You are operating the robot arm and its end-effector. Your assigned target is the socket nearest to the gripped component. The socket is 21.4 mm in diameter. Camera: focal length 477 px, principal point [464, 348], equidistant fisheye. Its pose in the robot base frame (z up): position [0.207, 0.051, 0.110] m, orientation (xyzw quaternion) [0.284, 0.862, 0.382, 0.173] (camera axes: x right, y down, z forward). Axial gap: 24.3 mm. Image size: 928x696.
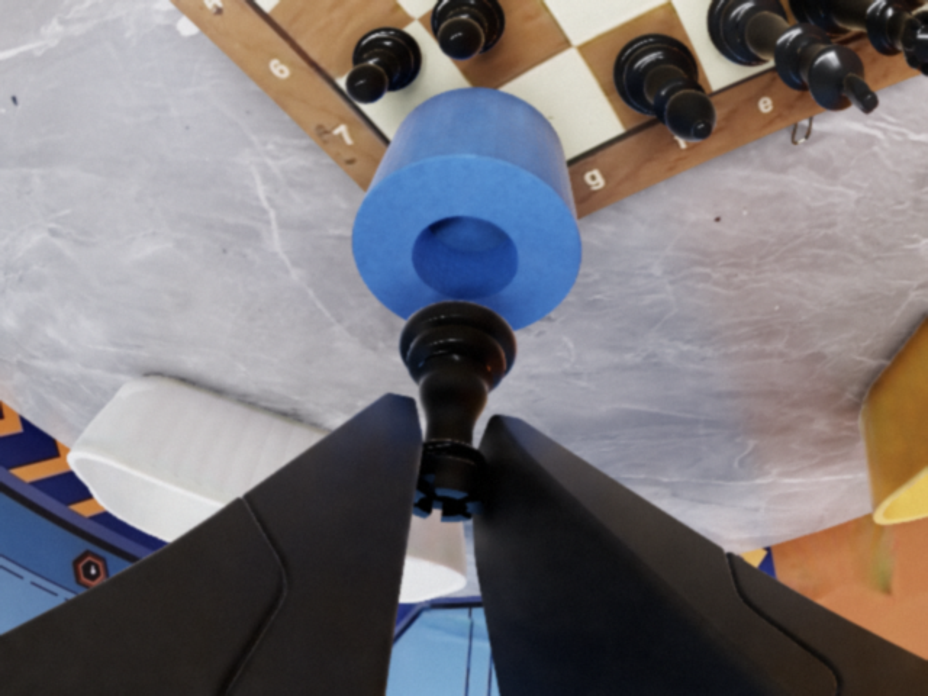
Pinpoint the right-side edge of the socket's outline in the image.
[518, 267]

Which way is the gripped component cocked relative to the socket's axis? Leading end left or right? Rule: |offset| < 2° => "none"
none

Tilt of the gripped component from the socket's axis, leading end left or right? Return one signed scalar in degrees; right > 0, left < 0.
-1

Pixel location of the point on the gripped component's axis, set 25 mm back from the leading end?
[444, 483]

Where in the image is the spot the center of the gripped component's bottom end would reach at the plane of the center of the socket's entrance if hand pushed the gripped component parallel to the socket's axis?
[469, 248]

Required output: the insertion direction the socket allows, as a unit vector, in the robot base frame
[0.00, 0.00, -1.00]

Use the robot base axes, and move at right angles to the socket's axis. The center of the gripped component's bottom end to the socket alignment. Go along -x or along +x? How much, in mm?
+x, 2.8 mm

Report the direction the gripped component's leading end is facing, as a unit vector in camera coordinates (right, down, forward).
[0.07, -0.73, 0.68]

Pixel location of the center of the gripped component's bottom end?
[458, 341]

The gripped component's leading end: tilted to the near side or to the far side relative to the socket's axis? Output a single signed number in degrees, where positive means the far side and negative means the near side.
3

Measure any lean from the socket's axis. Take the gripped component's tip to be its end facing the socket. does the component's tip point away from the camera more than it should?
yes

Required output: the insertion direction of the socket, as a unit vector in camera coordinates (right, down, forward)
[0.08, -0.76, 0.65]

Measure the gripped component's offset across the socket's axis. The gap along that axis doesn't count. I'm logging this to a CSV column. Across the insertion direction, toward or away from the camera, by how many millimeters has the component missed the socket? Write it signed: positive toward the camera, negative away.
3.3

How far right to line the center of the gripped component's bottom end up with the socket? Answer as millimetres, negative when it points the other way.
-0.6

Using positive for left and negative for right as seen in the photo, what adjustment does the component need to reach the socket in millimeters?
+0.6 mm

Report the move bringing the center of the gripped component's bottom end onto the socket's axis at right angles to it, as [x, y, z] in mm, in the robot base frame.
[2.8, 1.9, 0.0]

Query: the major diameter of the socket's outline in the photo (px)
107 px

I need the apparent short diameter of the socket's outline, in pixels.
83 px
